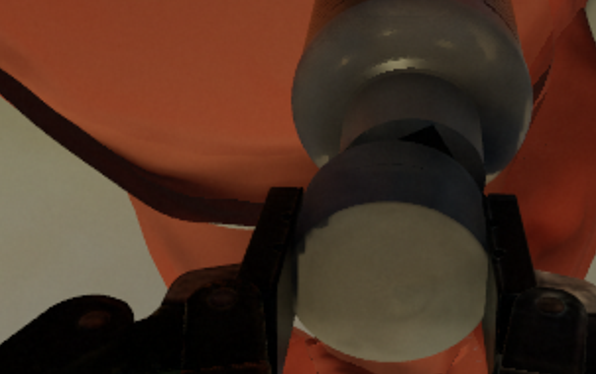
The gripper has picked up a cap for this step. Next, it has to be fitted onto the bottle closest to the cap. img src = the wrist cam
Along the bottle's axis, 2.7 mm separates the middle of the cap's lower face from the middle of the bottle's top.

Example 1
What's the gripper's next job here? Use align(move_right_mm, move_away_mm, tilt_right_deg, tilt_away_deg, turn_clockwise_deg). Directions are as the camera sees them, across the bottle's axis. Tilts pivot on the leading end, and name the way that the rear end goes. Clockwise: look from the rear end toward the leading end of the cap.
align(3.6, -7.4, 1, 2, 0)
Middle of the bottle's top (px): (411, 180)
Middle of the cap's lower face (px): (393, 217)
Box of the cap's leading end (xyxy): [301, 140, 484, 287]
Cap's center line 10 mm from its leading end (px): (391, 251)
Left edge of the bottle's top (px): (335, 179)
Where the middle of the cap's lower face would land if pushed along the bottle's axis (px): (393, 207)
